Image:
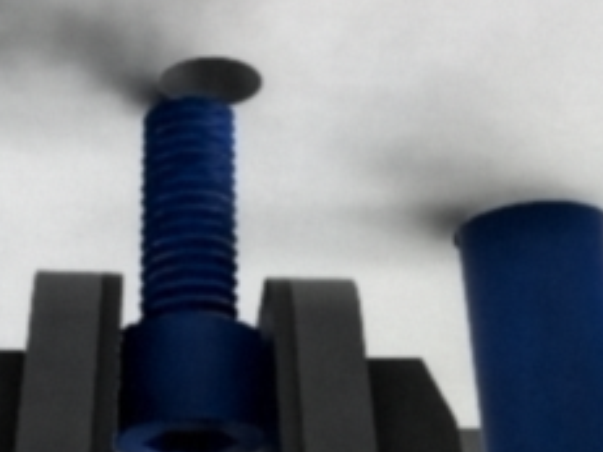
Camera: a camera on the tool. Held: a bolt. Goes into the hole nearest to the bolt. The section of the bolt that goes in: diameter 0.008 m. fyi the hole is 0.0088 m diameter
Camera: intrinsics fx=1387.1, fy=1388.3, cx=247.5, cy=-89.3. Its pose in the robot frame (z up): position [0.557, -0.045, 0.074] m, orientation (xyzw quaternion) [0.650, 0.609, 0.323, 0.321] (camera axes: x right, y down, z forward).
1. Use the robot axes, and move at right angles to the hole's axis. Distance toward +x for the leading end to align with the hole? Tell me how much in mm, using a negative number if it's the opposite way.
-2.8

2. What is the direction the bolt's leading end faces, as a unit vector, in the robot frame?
[0.01, 0.00, -1.00]

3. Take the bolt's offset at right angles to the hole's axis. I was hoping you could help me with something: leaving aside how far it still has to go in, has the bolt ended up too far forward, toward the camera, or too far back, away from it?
back

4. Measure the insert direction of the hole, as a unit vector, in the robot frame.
[0.00, 0.00, -1.00]
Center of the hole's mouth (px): (210, 84)
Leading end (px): (188, 116)
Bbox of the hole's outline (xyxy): [159, 59, 260, 107]
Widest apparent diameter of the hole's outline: 101 px
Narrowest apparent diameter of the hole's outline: 48 px
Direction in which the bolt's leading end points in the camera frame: [-0.03, -0.80, 0.59]
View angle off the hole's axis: 61 deg
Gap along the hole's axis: 1.6 mm
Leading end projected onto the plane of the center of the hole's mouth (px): (188, 100)
